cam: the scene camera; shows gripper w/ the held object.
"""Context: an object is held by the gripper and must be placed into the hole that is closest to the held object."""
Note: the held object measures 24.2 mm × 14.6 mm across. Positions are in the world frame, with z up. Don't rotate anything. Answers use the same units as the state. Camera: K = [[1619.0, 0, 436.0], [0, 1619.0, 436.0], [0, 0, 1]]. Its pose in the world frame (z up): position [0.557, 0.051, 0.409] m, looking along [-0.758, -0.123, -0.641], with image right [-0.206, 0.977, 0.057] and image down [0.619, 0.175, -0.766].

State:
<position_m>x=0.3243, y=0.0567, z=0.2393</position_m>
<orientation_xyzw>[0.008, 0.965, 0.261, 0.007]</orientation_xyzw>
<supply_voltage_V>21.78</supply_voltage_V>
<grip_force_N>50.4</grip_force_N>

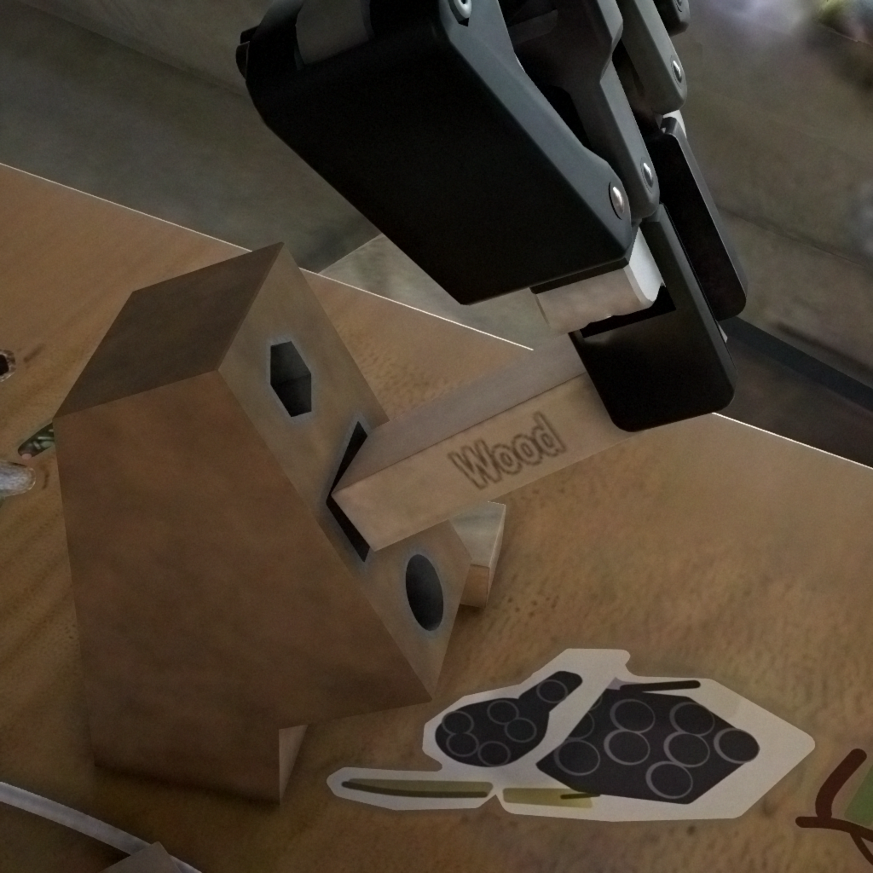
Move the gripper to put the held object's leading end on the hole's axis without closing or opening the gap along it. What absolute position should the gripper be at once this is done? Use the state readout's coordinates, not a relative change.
x=0.3237, y=0.0567, z=0.2394

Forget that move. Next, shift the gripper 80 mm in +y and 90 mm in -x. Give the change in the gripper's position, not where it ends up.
x=-0.0900, y=0.0800, z=0.0000
